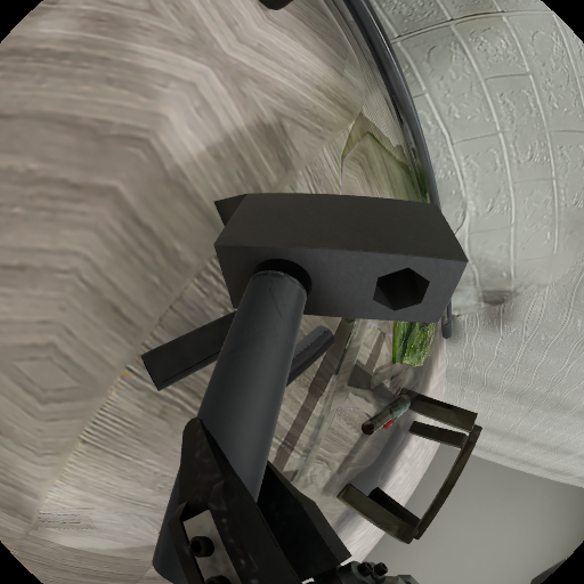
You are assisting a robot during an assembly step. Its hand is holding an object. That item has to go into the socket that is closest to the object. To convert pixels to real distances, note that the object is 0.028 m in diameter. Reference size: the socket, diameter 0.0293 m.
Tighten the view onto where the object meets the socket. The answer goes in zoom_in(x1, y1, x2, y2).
zoom_in(150, 210, 420, 480)
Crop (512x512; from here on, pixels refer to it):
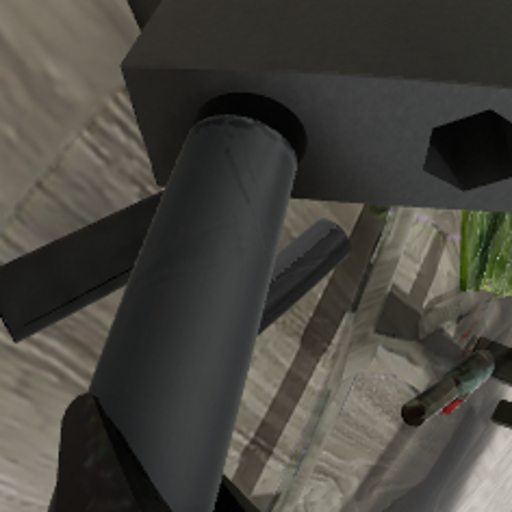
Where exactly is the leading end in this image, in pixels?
(241, 154)
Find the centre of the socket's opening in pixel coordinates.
(249, 137)
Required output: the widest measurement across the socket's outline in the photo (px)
116 px
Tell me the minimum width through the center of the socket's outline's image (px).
82 px
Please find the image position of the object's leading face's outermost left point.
(187, 138)
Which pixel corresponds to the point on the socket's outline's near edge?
(260, 94)
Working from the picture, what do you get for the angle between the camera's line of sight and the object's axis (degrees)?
52°
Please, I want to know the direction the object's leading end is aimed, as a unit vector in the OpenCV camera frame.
[0.21, -0.75, 0.63]
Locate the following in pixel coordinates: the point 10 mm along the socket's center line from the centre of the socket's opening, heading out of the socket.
(241, 166)
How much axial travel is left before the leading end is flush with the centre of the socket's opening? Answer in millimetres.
4.8 mm
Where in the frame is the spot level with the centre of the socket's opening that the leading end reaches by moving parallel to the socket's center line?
(244, 140)
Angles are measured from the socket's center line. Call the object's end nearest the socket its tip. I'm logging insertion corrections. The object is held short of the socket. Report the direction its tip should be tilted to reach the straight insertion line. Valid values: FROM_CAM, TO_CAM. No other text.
FROM_CAM
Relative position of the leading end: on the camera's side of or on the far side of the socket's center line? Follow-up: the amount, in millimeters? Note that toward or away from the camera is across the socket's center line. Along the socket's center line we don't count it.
Far side, 1.4 mm
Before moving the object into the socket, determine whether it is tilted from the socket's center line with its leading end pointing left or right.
Right
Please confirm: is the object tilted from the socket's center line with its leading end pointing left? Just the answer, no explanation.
No
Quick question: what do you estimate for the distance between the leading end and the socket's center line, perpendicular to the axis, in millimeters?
1.7 mm
